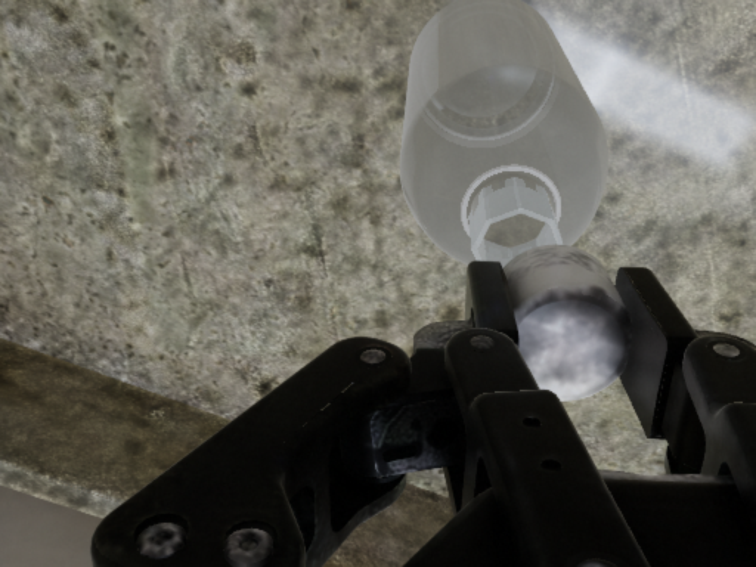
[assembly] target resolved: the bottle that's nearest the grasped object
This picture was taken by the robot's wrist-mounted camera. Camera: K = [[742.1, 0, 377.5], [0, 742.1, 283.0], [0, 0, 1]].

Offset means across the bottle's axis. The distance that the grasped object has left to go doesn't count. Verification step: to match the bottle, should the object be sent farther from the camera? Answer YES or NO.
NO
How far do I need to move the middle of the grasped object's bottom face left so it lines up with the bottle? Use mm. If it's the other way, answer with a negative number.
5.2
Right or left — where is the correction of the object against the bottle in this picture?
Left
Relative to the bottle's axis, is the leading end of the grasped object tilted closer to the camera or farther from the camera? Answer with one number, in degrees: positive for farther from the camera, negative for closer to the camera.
5
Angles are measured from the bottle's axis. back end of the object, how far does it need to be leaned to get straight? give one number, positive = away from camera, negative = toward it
+5°
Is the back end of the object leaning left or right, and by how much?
Right, 2°
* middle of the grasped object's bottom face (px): [550, 300]
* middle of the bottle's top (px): [517, 249]
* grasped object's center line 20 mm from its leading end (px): [565, 344]
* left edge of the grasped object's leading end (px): [490, 313]
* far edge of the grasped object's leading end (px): [561, 351]
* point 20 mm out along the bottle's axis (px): [525, 291]
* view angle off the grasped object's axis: 28°
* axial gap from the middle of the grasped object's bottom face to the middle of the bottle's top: 17.9 mm
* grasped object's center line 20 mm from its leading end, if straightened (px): [563, 352]
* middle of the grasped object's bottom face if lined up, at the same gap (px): [524, 287]
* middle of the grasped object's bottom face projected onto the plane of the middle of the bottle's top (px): [541, 262]
